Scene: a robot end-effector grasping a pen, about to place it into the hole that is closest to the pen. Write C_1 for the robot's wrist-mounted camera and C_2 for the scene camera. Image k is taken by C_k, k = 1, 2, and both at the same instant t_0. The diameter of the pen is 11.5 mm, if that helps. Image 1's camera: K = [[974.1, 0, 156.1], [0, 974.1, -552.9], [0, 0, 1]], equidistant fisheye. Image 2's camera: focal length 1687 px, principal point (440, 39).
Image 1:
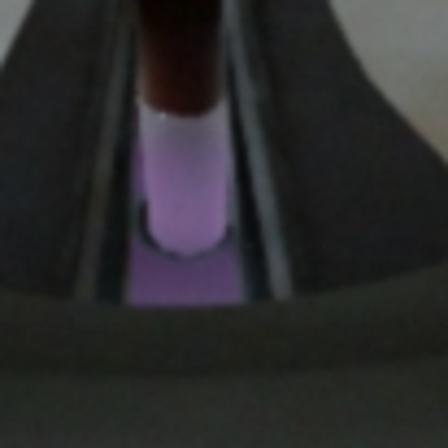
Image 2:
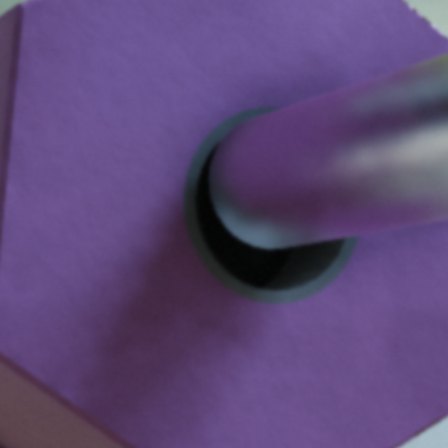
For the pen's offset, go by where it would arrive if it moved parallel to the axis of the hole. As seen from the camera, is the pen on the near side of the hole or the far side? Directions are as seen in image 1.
near
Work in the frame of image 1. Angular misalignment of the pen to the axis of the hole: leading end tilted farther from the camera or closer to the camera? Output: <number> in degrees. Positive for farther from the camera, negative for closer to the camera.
-1
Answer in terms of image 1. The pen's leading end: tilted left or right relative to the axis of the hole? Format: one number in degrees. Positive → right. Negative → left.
-1
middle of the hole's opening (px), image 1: (186, 216)
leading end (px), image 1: (187, 226)
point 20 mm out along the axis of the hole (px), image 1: (182, 156)
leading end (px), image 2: (267, 183)
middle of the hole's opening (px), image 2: (275, 204)
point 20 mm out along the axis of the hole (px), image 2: (388, 174)
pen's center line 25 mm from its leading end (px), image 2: (411, 146)
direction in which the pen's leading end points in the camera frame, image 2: [-0.52, 0.18, 0.84]
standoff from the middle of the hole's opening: 0.2 mm
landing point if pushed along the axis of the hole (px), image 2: (266, 183)
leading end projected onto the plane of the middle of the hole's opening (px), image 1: (187, 226)
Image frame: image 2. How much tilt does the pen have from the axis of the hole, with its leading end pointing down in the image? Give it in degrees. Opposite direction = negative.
-1
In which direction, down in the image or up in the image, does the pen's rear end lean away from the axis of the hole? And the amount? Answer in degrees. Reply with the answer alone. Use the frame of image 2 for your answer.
down, 1°
